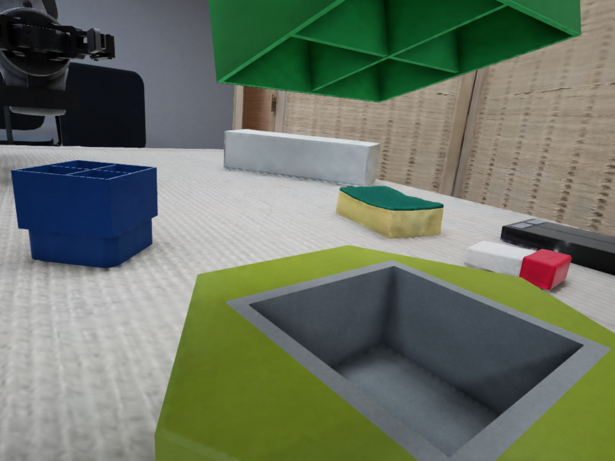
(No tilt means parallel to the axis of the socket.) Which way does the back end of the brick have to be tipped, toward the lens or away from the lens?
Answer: Toward the lens
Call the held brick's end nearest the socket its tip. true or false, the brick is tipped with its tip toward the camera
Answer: true
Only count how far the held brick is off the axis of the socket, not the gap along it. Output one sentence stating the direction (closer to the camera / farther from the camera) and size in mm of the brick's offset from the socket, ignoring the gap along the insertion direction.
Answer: The brick is 3.2 mm farther from the camera.
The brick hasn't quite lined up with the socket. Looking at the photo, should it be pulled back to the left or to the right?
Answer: It should be pulled back to the right.
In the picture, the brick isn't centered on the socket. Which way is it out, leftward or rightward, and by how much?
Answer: Leftward, 15.3 mm
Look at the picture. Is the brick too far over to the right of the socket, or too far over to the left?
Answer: left
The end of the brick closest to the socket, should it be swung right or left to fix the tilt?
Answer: It should be swung left.
